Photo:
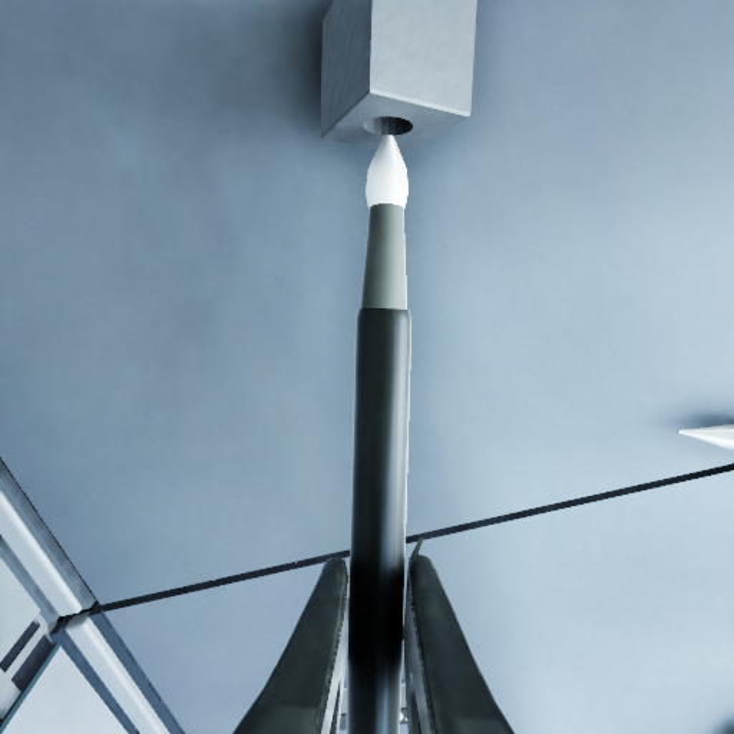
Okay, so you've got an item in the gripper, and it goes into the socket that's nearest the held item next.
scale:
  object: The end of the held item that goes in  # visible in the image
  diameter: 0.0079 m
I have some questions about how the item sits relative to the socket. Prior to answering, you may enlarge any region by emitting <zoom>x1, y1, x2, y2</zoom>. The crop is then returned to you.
<zoom>260, 90, 520, 350</zoom>
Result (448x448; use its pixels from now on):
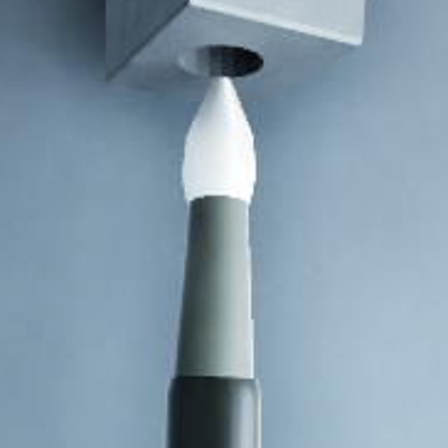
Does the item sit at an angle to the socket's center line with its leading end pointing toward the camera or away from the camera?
away
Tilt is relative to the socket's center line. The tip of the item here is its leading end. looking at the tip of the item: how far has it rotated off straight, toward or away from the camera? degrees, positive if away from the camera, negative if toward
+4°
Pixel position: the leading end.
(221, 81)
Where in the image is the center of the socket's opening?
(221, 62)
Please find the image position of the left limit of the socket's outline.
(178, 61)
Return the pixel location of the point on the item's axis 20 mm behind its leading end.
(216, 268)
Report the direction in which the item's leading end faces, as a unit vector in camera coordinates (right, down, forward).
[0.02, -1.00, -0.06]
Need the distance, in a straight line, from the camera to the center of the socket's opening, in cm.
9.8 cm
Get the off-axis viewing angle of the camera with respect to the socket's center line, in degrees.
70°
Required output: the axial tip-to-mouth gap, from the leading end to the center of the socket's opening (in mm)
2 mm
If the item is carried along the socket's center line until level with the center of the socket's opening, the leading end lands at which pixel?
(221, 61)
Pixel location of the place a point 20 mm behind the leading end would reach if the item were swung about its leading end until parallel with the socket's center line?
(214, 270)
